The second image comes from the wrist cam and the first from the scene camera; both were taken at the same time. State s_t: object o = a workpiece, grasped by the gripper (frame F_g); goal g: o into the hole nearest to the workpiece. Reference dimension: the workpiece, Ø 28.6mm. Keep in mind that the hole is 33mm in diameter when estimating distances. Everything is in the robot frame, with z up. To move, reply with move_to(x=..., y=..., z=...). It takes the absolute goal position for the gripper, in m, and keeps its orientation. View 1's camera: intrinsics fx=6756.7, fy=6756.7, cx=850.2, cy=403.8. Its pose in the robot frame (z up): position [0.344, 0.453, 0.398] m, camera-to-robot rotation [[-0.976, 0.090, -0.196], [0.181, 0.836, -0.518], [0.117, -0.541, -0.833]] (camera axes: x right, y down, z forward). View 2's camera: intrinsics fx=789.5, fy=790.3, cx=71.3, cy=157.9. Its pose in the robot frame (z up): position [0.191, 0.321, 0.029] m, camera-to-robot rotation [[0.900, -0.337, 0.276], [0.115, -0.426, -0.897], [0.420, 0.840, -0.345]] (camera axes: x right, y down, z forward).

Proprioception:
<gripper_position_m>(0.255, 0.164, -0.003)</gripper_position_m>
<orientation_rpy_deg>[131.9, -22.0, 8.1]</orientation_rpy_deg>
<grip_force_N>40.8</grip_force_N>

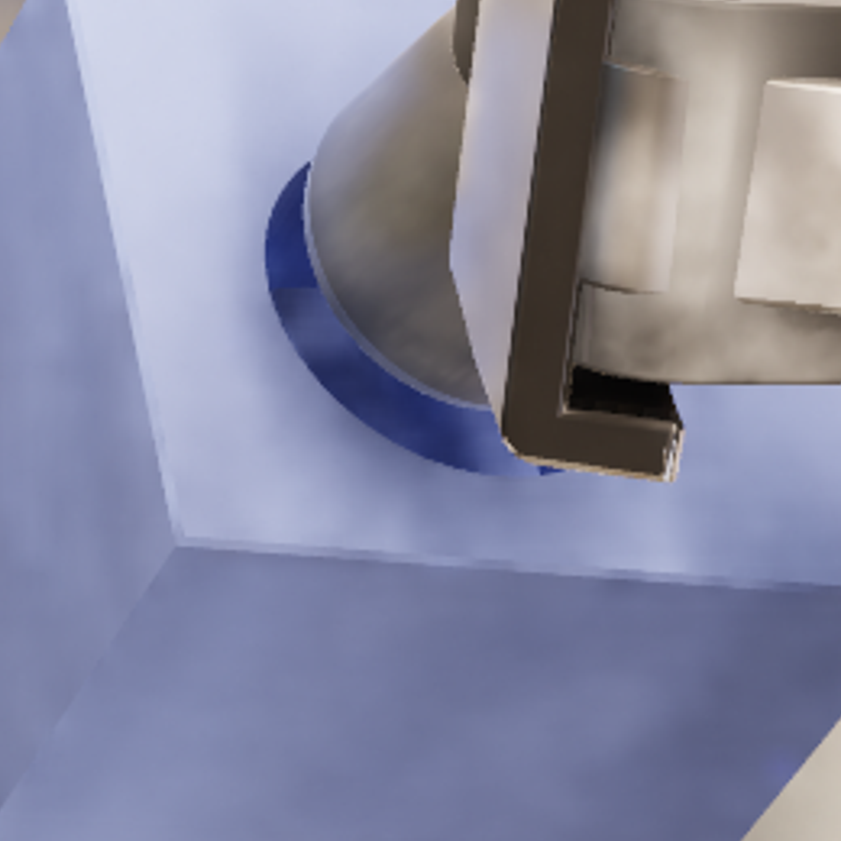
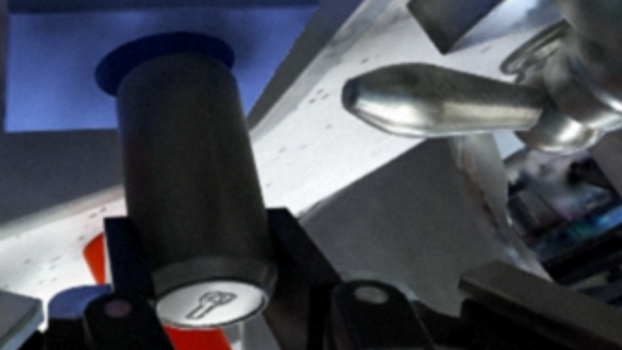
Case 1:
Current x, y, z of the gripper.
(0.255, 0.164, -0.003)
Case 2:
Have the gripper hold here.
move_to(x=0.255, y=0.164, z=-0.003)
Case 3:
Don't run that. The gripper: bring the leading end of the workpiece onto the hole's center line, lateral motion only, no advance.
move_to(x=0.253, y=0.165, z=-0.004)
